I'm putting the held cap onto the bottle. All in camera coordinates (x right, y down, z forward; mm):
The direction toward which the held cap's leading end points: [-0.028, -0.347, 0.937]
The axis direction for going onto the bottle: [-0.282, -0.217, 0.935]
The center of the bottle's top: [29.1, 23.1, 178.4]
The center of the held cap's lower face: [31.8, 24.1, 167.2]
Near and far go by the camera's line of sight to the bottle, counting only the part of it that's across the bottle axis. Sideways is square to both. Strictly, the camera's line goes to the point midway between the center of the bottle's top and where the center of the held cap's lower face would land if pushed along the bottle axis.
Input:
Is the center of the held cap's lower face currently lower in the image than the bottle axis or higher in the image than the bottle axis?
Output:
Higher
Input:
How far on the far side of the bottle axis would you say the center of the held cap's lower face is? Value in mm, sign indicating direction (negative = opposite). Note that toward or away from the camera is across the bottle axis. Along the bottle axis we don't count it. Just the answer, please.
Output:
-1.4
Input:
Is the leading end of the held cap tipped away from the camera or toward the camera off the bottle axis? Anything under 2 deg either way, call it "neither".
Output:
Away
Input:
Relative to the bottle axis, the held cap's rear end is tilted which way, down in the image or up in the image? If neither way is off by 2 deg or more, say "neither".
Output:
Down
